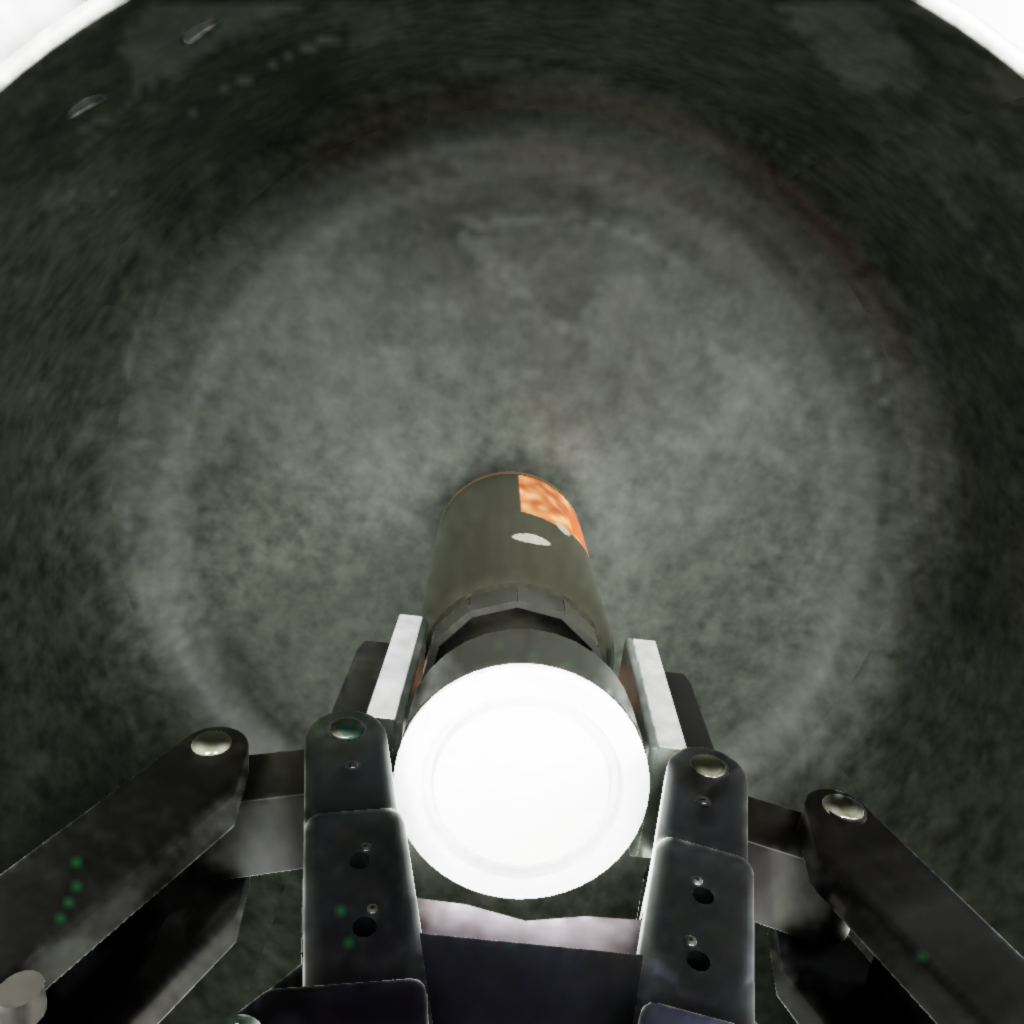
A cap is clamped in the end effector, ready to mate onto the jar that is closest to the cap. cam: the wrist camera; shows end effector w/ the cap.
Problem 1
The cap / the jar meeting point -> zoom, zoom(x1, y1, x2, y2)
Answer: zoom(370, 520, 730, 880)
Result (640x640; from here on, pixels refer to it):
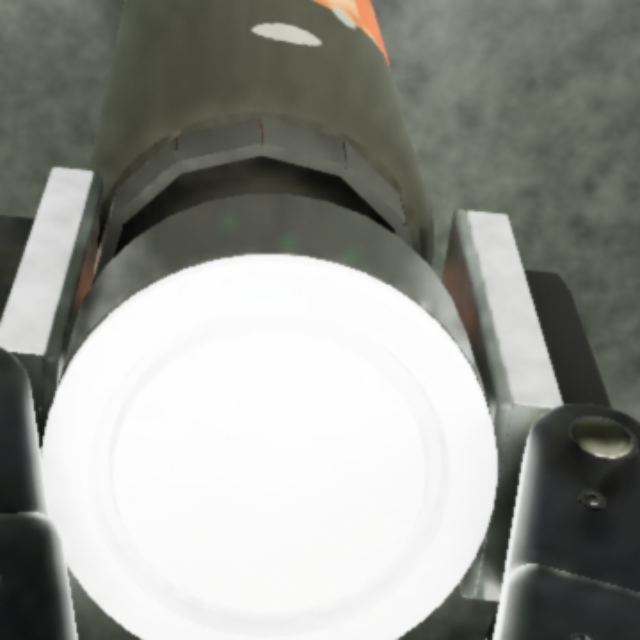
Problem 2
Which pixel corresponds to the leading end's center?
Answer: (267, 385)
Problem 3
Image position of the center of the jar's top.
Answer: (256, 295)
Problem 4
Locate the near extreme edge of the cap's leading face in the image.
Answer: (260, 191)
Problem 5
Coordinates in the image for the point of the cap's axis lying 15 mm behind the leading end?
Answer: (269, 466)
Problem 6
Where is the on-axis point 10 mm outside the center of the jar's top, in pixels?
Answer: (258, 347)
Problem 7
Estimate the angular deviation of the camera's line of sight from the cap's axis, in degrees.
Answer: 28 degrees
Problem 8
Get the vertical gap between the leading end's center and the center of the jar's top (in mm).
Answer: 10 mm
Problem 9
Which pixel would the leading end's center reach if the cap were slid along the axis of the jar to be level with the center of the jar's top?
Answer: (265, 330)
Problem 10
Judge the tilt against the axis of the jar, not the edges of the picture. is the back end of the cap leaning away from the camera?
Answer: no
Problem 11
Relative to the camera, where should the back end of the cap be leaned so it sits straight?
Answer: Away from the camera
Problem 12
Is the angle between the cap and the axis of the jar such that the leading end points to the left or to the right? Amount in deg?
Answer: Right, 1 degree
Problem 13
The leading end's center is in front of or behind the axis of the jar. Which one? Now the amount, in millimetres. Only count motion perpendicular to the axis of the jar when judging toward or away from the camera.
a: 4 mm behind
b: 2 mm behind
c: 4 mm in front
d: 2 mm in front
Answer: a
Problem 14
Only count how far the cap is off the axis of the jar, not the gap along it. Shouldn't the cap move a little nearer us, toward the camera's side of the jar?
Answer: Yes
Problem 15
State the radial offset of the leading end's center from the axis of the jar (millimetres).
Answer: 4 mm
